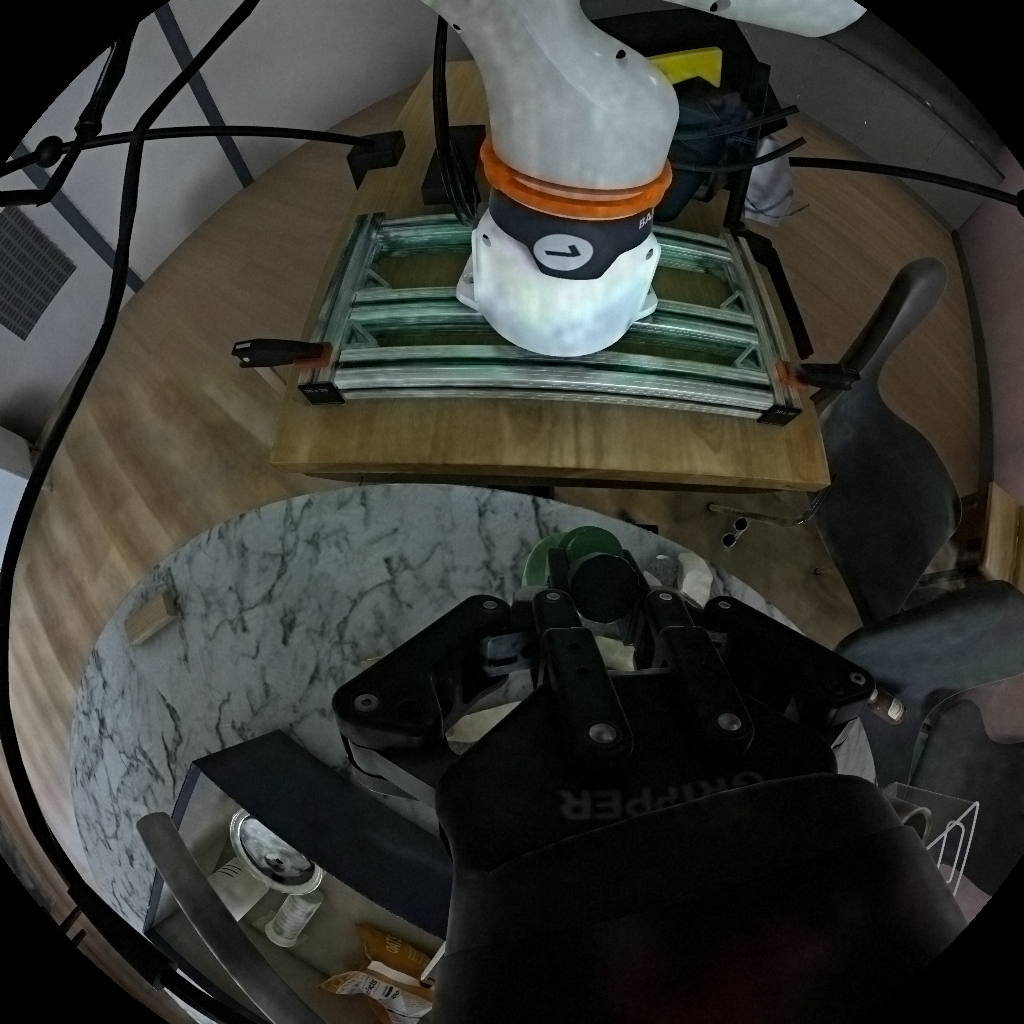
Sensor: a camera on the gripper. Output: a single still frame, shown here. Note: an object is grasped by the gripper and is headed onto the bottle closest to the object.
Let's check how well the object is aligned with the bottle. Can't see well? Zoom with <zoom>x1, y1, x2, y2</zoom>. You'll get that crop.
<zoom>480, 490, 690, 700</zoom>
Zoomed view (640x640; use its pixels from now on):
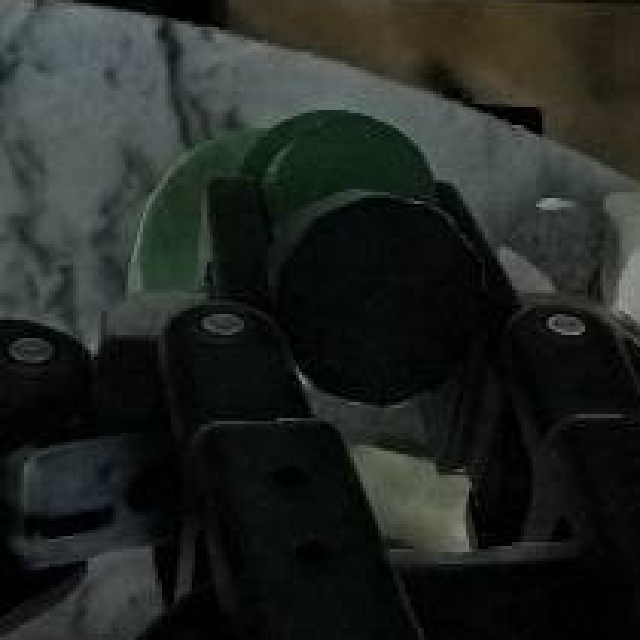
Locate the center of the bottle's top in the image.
[356, 197]
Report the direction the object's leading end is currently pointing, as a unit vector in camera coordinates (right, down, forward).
[0.02, 0.05, 1.00]
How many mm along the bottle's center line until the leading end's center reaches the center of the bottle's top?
Can't tell exactly when looking along the axis: about 2 to 19 mm. A side view would settle it.
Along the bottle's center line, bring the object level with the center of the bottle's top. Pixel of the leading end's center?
[346, 292]
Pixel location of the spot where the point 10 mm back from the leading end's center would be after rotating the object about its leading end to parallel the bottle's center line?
[374, 283]
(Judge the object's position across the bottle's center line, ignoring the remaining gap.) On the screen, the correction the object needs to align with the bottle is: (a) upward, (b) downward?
(a) upward
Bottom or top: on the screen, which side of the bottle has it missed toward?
bottom
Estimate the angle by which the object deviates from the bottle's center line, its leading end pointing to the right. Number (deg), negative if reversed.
1
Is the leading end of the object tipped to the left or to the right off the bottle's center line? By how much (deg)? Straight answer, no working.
right, 1 degree
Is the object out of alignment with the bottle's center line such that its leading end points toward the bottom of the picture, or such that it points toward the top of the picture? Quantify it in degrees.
up, 10 degrees
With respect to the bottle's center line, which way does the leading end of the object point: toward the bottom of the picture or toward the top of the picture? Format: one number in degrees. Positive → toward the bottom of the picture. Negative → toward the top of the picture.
-10
